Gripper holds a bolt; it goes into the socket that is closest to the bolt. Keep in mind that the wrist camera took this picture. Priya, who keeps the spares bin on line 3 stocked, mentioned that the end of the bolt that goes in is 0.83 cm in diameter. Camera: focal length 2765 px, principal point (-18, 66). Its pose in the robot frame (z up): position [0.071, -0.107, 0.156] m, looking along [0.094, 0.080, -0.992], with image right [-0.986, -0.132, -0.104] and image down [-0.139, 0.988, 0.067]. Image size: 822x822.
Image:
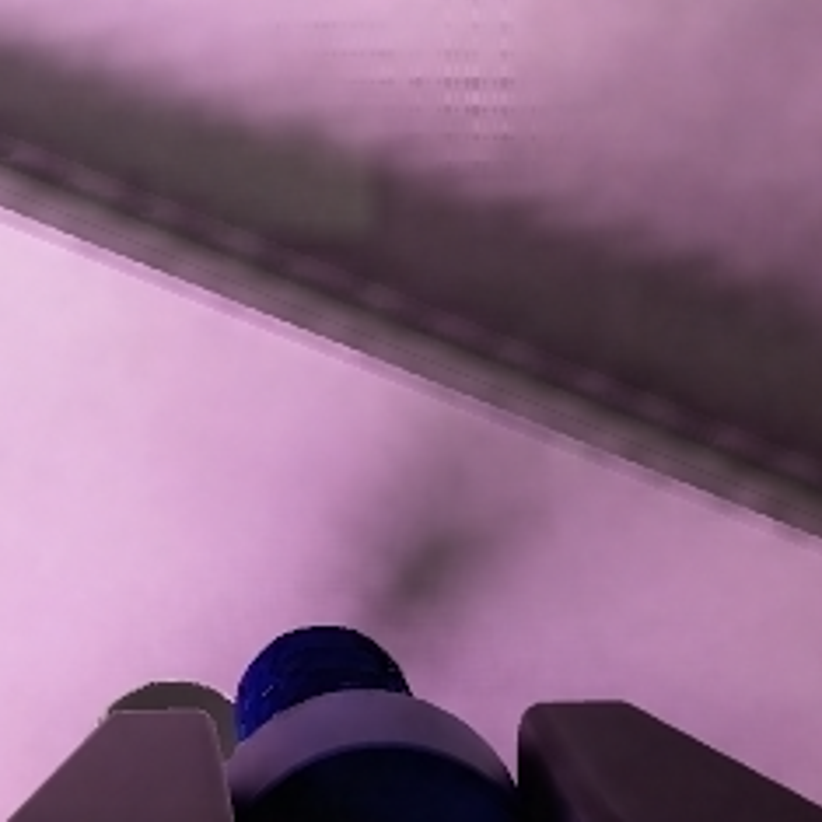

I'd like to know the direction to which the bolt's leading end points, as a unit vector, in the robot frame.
[0.05, 0.04, -1.00]
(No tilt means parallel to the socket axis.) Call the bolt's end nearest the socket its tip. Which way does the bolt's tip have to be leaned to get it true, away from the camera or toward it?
Toward
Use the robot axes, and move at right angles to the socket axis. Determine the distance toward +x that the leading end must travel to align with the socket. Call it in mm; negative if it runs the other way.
6.2
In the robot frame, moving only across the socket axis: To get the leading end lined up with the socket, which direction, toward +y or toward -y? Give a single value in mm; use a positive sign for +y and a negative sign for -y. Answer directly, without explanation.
6.3
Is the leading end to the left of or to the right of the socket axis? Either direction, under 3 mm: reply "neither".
right
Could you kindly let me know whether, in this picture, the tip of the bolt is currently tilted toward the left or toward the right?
The tip is tilted toward the left.
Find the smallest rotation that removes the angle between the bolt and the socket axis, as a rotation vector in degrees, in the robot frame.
[-3, 3, 0]
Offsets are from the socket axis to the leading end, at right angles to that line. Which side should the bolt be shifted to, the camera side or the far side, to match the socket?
The far side, 5.6 mm.
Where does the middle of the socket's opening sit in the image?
(176, 772)
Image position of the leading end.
(322, 709)
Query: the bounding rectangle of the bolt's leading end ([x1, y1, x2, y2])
[234, 622, 410, 796]
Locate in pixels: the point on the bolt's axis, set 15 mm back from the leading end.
(349, 804)
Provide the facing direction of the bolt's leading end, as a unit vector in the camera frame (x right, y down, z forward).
[0.05, -0.03, 1.00]
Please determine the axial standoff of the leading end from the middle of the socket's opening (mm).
6.7 mm
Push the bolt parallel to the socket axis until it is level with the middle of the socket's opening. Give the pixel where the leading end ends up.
(319, 668)
